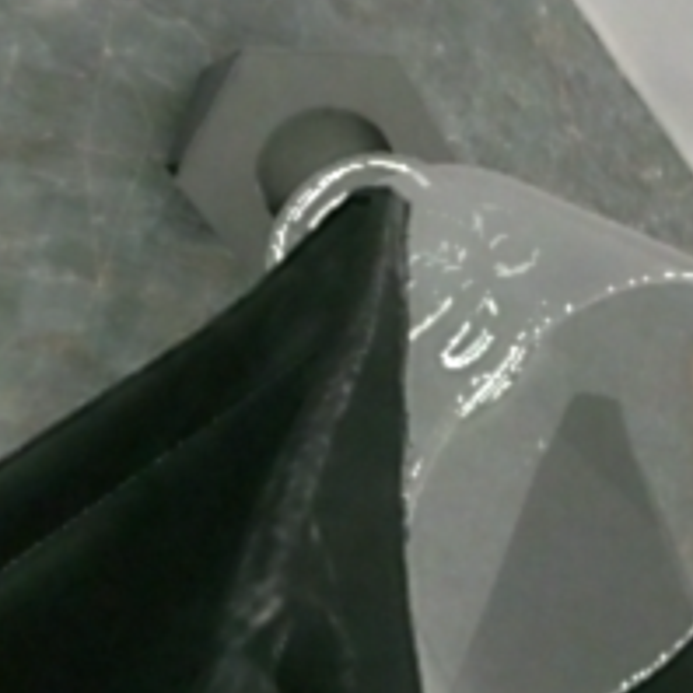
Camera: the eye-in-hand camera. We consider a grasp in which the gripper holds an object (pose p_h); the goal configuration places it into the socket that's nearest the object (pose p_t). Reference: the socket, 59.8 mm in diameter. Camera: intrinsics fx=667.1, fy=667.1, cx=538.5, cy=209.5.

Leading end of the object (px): (375, 253)
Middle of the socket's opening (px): (329, 174)
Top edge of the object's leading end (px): (367, 153)
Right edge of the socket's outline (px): (396, 168)
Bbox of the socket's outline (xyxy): [255, 106, 396, 238]
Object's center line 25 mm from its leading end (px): (405, 284)
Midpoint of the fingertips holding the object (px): (532, 317)
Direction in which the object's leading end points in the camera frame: [-0.50, -0.24, 0.83]
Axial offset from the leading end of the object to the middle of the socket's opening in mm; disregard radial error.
Can't tell exactly when looking along the axis: probably 105 to 137 mm. A side view would help.
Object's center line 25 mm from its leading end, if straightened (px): (395, 286)
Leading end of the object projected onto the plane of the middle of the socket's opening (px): (321, 162)
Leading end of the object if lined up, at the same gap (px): (387, 271)
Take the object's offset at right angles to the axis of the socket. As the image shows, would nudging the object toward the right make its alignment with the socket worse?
No
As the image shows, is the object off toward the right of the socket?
No
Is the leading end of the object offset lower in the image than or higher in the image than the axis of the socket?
Higher
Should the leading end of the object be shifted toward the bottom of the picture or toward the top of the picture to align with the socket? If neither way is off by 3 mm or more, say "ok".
Down
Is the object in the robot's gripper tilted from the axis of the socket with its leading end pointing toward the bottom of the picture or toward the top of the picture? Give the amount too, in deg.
1° down
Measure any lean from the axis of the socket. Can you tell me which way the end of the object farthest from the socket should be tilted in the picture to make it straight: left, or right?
Left
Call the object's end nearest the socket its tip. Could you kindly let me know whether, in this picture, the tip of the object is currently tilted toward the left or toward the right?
The tip is tilted toward the left.
